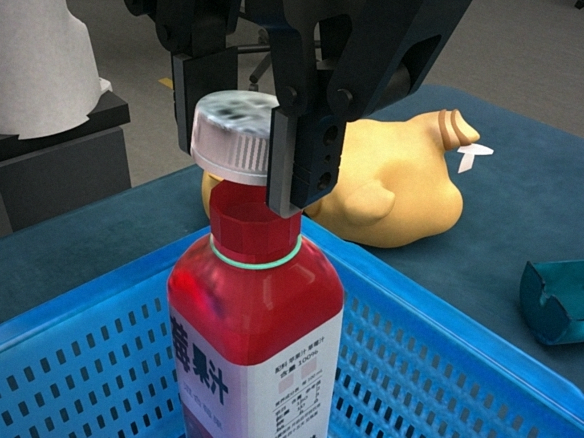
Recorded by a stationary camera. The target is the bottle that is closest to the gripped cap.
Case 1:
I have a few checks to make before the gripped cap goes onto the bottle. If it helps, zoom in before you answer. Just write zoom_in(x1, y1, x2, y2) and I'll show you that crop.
zoom_in(140, 30, 350, 240)
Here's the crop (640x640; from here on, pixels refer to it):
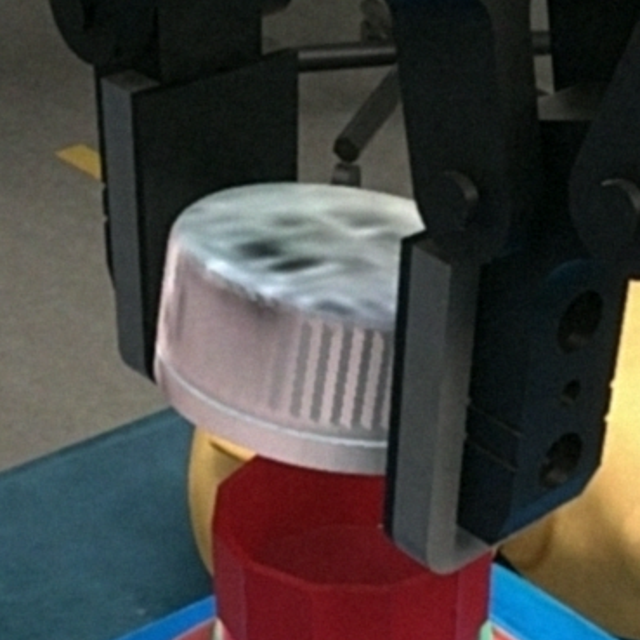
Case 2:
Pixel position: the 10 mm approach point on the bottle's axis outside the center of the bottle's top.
(353, 437)
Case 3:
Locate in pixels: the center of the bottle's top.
(353, 508)
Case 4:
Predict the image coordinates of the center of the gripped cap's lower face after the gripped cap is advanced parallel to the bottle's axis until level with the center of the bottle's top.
(335, 521)
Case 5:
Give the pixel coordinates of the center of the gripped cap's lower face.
(334, 386)
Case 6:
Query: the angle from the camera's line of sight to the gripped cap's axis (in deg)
65
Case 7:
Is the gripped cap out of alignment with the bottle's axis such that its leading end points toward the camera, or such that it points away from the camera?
toward
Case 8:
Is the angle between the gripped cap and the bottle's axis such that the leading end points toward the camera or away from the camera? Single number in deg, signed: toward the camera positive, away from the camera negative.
5
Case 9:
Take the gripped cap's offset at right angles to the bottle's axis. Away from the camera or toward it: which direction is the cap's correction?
Away from the camera.
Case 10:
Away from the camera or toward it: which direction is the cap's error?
Toward the camera.
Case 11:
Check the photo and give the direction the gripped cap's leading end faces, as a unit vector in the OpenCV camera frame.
[-0.17, 0.84, 0.51]
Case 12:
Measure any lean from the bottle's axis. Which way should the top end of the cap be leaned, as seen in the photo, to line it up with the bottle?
Left
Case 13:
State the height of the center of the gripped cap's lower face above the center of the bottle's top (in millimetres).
18.4
